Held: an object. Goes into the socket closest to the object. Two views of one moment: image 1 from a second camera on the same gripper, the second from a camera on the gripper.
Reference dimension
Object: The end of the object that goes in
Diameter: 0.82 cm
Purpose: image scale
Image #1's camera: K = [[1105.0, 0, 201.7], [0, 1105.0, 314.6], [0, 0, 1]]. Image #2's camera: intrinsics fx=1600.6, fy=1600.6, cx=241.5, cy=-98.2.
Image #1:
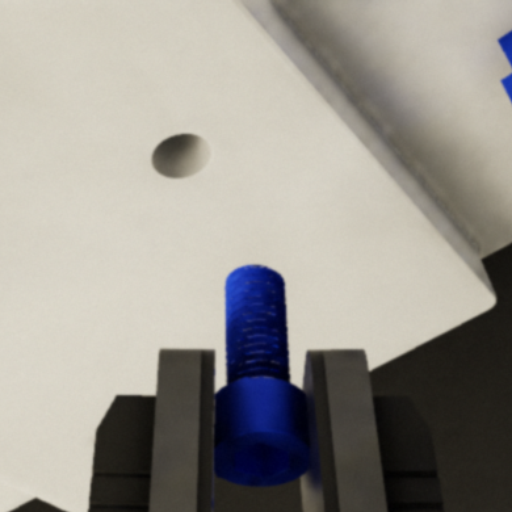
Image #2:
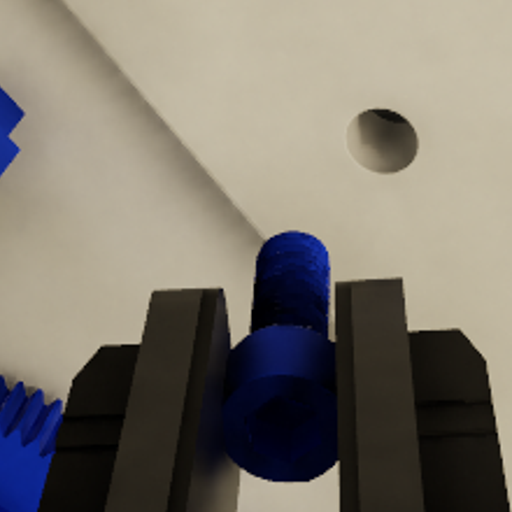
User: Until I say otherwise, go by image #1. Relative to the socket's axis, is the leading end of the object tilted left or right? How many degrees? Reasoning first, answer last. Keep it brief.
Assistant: Leading end at [254, 282]
20 mm back along its center line: [259, 403]
If it were straight, that would be at [286, 403]
The difference has a component of 26.4 px left
At about 7.99 px/mm, that's 26.4 / 7.99 = 3.3 mm
Its tail end leans asin(3.3 / 20) = 9° that way, so its leading end points right
Answer: 9° right
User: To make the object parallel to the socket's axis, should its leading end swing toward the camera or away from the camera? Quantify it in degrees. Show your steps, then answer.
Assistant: If it were straight, the object would be seen about 52° from end-on
It's seen about 49° from end-on
Its tail end leans 52 - 49 = 3° toward the camera, so its leading end points away from the camera
Answer: 3° toward
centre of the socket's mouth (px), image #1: [182, 157]
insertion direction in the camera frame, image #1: [-0.17, -0.78, 0.61]
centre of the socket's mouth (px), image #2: [381, 141]
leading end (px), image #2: [293, 262]
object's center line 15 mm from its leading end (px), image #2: [288, 344]
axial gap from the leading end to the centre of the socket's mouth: 26.9 mm
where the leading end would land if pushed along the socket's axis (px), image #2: [336, 147]
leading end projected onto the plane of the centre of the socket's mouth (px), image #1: [219, 148]
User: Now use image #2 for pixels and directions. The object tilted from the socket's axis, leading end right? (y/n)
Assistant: no
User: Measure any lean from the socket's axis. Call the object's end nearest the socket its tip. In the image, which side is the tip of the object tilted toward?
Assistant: Left
